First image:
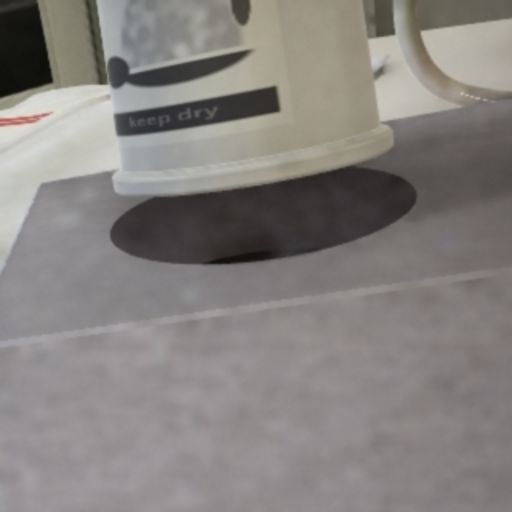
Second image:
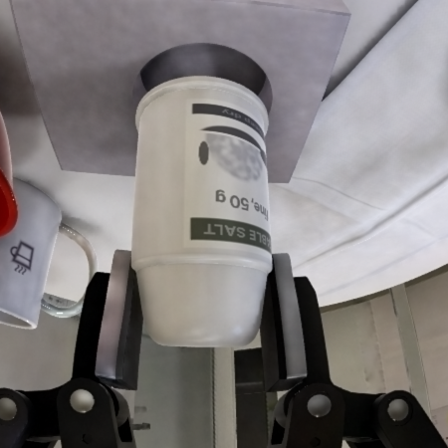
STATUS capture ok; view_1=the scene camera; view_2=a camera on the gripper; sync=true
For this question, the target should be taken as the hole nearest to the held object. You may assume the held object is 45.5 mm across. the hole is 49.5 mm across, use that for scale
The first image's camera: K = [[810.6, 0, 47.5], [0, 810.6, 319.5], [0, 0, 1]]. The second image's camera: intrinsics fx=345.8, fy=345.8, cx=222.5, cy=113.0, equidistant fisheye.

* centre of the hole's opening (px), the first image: (255, 208)
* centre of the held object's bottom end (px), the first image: (248, 168)
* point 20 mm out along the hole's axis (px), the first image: (241, 88)
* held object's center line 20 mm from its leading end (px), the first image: (232, 45)
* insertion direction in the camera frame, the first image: [0.20, 0.90, 0.38]
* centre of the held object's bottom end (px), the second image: (201, 122)
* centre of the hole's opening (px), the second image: (202, 103)
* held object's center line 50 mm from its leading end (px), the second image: (198, 267)
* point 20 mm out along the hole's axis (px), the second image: (201, 146)
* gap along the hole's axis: 6.3 mm
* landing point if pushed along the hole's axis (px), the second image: (202, 109)
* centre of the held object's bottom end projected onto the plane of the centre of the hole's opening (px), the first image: (252, 203)

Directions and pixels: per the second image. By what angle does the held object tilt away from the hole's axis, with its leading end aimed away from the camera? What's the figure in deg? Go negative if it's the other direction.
-8

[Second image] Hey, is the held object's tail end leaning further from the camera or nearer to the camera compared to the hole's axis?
further

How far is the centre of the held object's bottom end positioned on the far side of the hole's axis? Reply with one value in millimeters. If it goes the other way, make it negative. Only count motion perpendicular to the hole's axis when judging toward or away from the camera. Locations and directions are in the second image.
3.1

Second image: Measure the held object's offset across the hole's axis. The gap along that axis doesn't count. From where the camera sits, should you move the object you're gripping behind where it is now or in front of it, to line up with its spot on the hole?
In front
